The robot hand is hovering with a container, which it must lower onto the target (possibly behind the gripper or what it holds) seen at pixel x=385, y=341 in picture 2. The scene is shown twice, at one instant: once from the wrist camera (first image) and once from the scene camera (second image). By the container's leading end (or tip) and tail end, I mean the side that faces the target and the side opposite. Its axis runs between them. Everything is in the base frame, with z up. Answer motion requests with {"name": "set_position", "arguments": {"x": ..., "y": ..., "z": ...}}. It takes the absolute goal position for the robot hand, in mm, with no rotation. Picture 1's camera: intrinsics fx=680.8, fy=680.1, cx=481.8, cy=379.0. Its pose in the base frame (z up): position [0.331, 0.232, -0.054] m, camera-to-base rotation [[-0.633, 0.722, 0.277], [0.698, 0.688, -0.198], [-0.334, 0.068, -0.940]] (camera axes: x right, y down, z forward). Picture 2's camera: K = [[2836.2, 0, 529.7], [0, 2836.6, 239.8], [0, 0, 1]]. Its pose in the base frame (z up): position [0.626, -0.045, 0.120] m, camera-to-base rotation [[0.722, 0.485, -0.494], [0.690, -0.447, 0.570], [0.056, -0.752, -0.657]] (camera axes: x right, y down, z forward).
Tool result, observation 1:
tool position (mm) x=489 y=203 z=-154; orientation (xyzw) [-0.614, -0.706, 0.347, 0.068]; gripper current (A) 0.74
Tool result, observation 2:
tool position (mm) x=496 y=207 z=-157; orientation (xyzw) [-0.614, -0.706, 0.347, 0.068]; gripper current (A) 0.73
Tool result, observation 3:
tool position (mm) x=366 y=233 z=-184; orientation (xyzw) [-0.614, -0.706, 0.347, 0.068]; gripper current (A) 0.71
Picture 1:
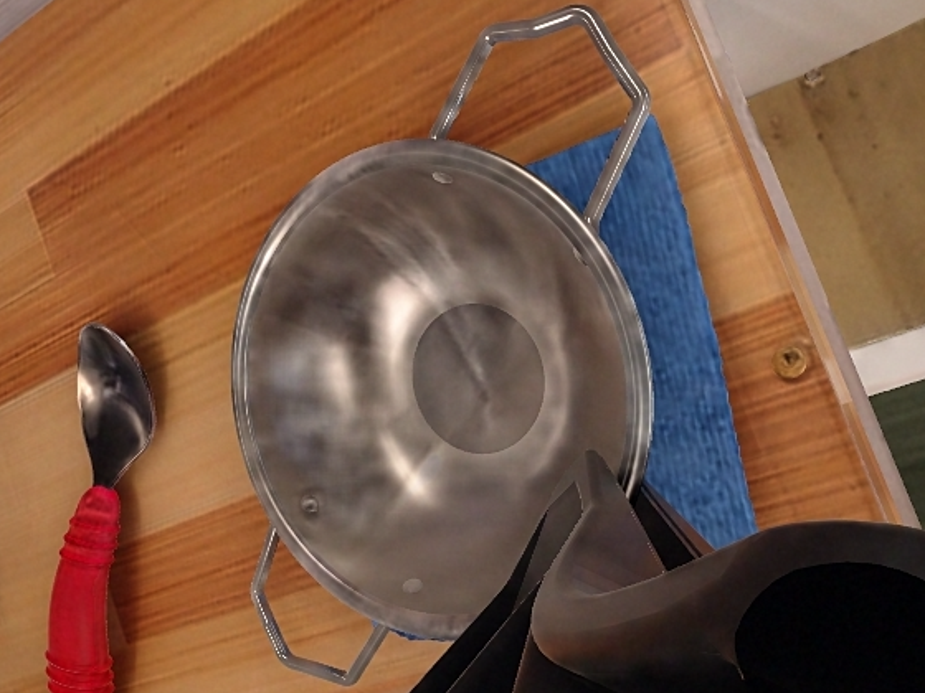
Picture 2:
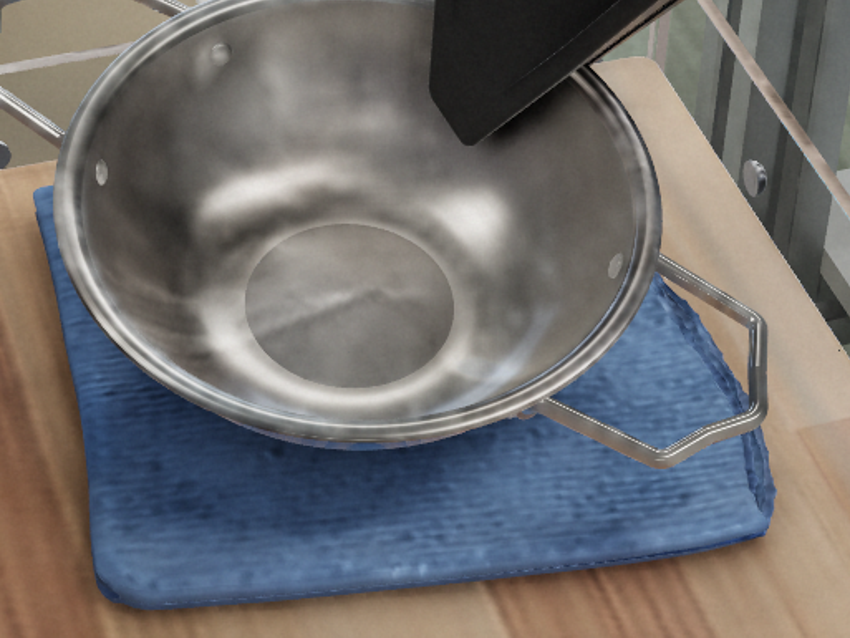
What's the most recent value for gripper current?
0.71 A
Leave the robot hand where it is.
{"name": "set_position", "arguments": {"x": 366, "y": 233, "z": -184}}
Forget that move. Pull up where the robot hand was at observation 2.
x=496 y=207 z=-157
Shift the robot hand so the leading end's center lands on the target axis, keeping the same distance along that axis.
{"name": "set_position", "arguments": {"x": 369, "y": 239, "z": -184}}
